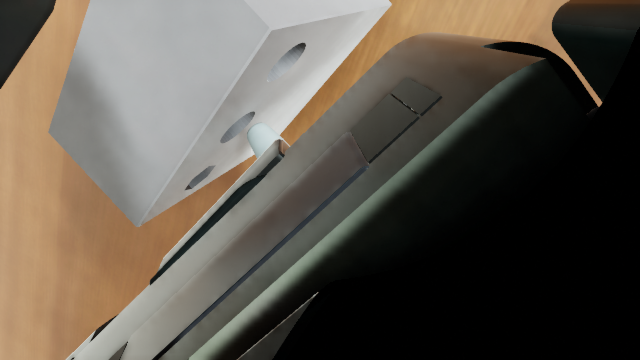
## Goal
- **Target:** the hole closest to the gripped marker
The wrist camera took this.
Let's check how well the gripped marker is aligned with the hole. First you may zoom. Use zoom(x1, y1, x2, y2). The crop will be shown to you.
zoom(180, 60, 280, 160)
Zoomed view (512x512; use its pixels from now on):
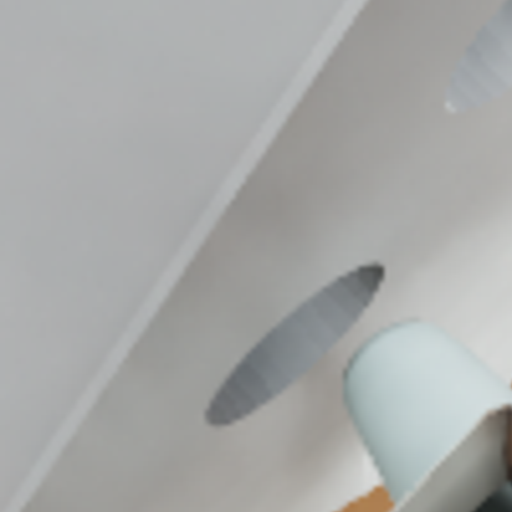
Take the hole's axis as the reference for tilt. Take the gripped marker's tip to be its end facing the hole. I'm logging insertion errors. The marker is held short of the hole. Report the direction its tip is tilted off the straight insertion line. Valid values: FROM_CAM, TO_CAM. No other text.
FROM_CAM
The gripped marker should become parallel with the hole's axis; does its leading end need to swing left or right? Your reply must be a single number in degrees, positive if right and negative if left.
-5
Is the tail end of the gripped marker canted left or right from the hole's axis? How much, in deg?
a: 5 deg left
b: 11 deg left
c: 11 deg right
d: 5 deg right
a
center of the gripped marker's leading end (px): (384, 352)
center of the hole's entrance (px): (296, 346)
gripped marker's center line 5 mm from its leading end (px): (427, 408)
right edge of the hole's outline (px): (383, 266)
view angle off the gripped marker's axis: 60 deg
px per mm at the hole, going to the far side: 3.7
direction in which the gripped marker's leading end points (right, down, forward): [-0.59, -0.74, 0.33]
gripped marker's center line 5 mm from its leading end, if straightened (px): (438, 410)
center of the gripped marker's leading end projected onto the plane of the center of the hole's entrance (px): (340, 305)
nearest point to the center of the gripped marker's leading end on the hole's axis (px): (339, 392)
